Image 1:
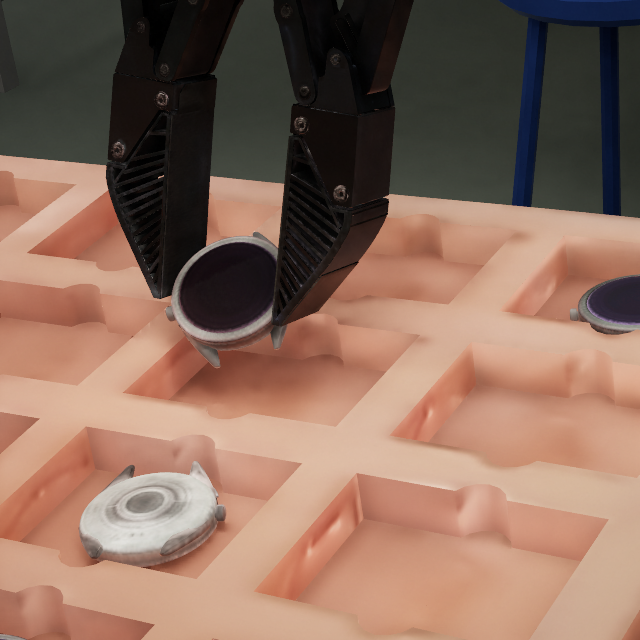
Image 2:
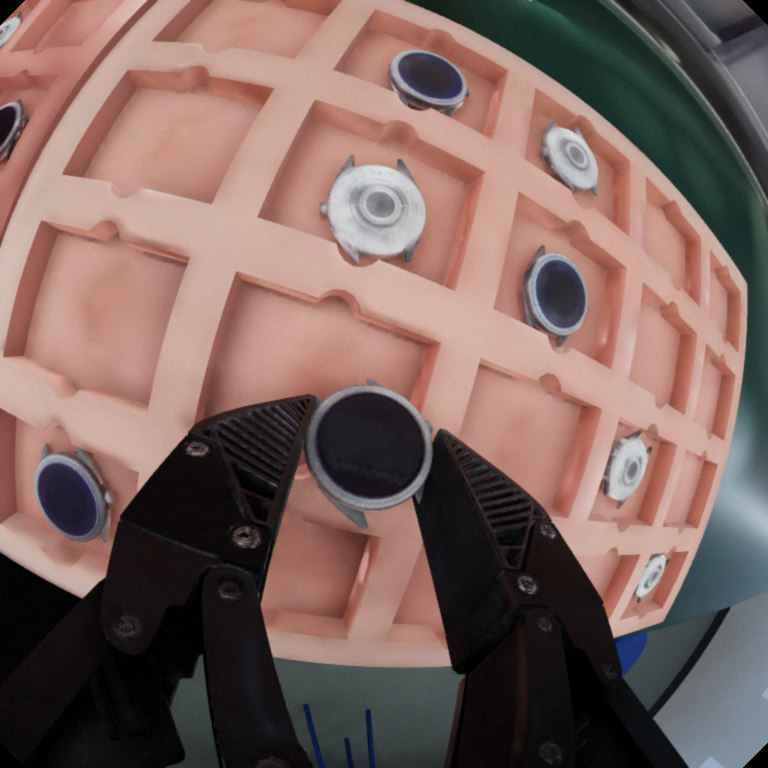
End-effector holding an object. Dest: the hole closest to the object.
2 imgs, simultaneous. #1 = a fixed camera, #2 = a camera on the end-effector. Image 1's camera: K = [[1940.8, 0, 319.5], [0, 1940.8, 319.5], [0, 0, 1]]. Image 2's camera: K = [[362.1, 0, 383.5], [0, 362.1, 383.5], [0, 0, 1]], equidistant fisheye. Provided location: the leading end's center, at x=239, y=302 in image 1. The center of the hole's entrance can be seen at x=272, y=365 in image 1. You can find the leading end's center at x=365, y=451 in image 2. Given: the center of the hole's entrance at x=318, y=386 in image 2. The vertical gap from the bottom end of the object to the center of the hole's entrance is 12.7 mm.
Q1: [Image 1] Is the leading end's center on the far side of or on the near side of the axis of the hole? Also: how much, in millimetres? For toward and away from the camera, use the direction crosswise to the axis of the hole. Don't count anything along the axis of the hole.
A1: Far side, 24 mm

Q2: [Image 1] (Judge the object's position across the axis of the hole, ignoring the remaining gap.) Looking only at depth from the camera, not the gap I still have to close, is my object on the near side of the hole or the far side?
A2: It's on the far side.

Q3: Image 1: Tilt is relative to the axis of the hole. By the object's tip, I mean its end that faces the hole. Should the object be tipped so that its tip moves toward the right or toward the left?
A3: Its tip should move toward the left.

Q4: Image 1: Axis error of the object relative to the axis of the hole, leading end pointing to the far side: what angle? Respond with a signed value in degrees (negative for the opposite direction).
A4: +29

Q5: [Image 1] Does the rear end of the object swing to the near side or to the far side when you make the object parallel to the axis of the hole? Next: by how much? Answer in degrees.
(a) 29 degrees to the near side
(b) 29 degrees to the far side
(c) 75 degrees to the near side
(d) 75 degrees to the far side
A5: b

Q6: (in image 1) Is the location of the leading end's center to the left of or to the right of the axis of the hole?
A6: Left
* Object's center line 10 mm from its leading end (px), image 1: x=229, y=286
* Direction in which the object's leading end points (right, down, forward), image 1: [0.28, 0.52, 0.81]
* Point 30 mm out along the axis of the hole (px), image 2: x=326, y=397
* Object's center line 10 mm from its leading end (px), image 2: x=372, y=443
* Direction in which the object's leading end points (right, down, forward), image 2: [-0.27, 0.43, 0.86]
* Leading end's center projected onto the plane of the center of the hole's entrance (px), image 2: x=358, y=442
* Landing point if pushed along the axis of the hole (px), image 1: x=245, y=335
